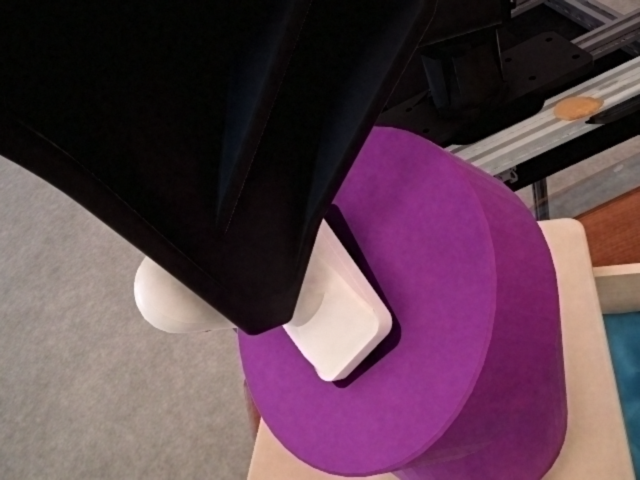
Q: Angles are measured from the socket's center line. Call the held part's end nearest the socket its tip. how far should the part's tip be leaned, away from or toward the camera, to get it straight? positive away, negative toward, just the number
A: -3°
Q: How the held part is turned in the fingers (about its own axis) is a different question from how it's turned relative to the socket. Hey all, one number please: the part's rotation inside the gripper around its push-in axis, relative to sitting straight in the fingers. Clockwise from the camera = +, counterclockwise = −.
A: 22°
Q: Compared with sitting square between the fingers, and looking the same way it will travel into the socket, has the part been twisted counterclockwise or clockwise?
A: clockwise
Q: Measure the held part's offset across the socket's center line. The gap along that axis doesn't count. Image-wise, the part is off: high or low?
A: High
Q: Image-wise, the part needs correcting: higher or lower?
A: Lower
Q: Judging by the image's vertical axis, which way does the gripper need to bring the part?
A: Down
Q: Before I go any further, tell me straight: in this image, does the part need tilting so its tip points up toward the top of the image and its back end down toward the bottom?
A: No
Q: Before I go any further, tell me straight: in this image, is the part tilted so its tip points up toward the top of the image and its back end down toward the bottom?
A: Yes
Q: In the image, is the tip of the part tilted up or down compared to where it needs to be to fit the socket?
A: up
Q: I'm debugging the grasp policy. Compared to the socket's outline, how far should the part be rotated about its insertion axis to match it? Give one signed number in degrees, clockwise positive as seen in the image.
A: 4°
